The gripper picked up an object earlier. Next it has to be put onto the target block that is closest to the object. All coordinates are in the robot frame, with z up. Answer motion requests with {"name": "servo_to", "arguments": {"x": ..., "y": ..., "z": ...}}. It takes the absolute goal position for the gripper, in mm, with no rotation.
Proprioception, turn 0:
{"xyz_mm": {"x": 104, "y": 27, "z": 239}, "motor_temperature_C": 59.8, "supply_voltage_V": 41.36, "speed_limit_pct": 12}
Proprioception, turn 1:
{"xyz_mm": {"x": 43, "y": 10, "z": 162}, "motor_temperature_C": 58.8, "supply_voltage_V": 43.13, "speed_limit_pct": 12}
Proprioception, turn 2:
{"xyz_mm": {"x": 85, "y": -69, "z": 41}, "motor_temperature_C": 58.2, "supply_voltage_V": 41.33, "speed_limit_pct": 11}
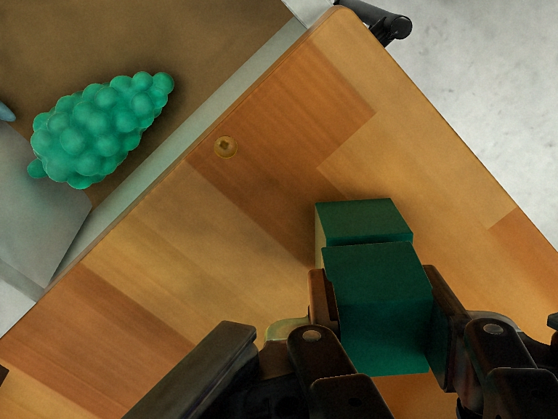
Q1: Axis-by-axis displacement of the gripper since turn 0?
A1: {"x": -19, "y": -96, "z": -198}
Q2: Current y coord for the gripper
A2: -69
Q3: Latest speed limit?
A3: 11%
